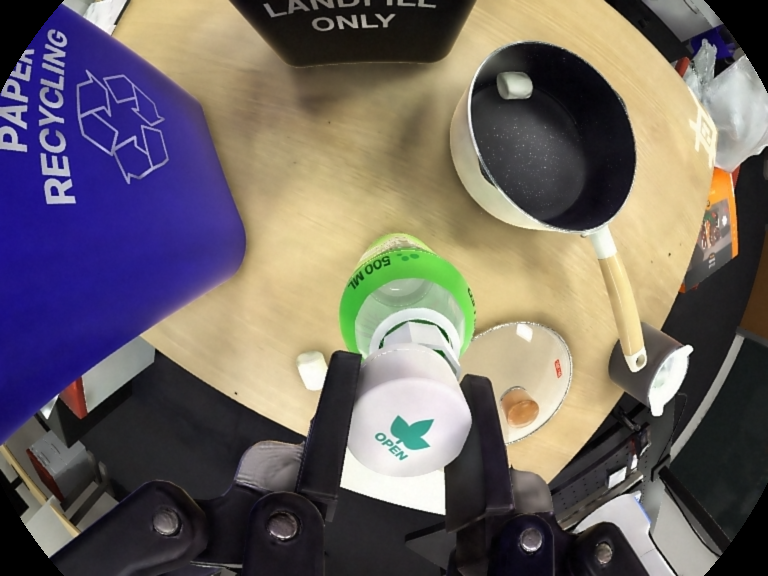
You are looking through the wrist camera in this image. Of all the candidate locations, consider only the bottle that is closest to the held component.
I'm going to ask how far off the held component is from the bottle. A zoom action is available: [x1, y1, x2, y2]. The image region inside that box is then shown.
[310, 250, 540, 480]
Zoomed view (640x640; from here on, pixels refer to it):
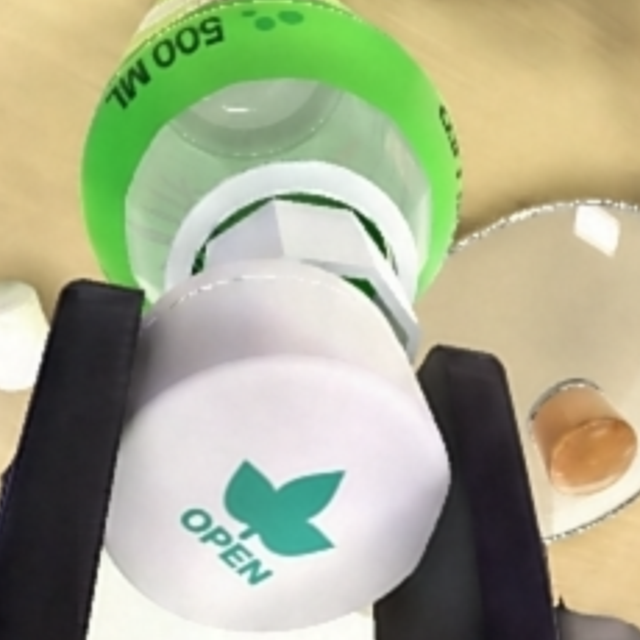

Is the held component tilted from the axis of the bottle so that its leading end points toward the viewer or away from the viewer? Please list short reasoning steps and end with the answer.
Leading end at (260, 392)
20 mm back along its center line: (275, 509)
If it were straight, that would be at (270, 520)
The difference has a component of 9.8 px toward the viewer
At about 8.81 px/mm, that's 9.8 / 8.81 = 1.1 mm
Its rear end leans asin(1.1 / 20) = 3° that way, so its leading end points away from the viewer
Answer: Away

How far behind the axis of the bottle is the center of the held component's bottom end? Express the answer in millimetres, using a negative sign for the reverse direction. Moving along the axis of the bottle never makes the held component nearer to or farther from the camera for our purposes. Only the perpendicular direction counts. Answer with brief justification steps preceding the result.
Leading end at (260, 392), bottle at (308, 360)
Gap along the axis ≈ 2.9 mm
Pushed straight on, it lands at (258, 377)
Its miss has a component of 10.5 px away from the viewer
Scale that way ≈ 7.95 px/mm
Offset = 10.5 / 7.95 = 1.3 mm
Answer: 1.3

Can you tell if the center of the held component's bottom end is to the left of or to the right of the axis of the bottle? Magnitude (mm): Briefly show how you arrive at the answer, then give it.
Leading end at (260, 392), bottle at (308, 360)
Gap along the axis ≈ 2.9 mm
Pushed straight on, it lands at (258, 377)
Its miss has a component of 51.2 px to the left
Scale that way ≈ 9.5 px/mm
Offset = 51.2 / 9.5 = 5.4 mm
Answer: Left, 5.4 mm

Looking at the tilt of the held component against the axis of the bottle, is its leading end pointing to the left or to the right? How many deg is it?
Left, 1 degree

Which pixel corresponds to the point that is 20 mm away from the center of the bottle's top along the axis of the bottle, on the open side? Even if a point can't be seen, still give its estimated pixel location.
(330, 477)

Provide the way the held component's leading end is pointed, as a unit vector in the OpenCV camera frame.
[0.00, -0.17, 0.99]

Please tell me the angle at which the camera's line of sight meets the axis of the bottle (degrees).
31 degrees

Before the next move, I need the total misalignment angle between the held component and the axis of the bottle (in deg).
3 degrees
